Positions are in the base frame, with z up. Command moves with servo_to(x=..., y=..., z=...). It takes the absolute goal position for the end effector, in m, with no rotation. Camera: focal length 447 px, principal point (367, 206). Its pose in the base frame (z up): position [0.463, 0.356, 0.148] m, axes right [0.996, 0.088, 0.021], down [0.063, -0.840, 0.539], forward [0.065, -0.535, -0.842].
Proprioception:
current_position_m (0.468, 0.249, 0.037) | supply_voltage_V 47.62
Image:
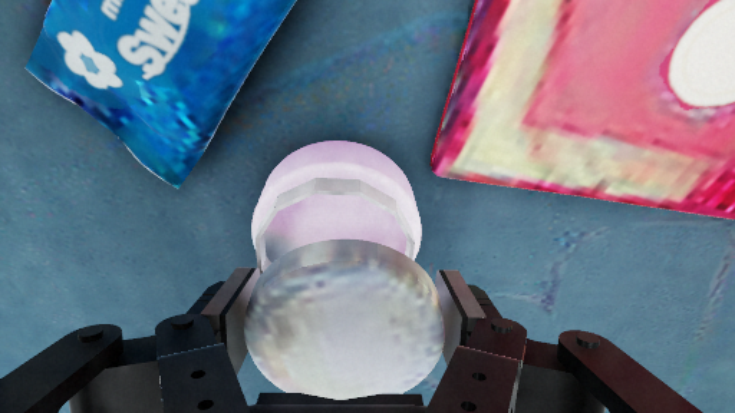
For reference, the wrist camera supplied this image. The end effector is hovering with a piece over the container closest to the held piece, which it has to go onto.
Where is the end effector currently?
(0.468, 0.249, 0.037)

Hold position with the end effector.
servo_to(x=0.468, y=0.249, z=0.037)

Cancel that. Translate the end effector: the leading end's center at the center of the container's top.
servo_to(x=0.463, y=0.258, z=0.018)
